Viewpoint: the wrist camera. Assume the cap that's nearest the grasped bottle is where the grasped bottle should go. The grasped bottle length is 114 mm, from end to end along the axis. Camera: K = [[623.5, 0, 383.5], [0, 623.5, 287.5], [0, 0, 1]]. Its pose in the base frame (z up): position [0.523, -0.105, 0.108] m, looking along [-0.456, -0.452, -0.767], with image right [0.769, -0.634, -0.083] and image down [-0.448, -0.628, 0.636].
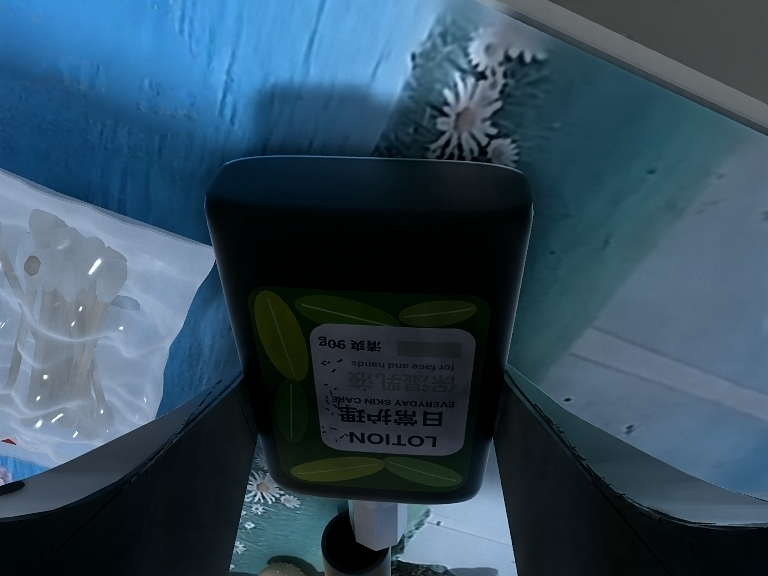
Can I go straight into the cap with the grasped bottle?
Not yet. Shift the grasped bottle 7.0 mm left. Then guide it straight in.
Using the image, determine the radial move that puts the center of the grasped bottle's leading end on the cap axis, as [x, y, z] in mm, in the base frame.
[-5.5, 4.4, 0.7]
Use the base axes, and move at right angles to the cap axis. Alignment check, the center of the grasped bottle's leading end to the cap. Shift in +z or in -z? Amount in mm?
+z, 0.7 mm
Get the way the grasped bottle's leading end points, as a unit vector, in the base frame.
[-0.63, -0.78, -0.01]
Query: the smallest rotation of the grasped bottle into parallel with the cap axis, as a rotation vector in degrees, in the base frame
[0, 0, 0]
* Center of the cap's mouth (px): (355,540)
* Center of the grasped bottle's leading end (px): (378,523)
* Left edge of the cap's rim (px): (325,542)
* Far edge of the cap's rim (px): (354,513)
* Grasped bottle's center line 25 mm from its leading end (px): (377,474)
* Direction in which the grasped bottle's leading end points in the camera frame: [0.01, 0.77, 0.64]
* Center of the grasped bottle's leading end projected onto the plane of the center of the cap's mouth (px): (379,540)
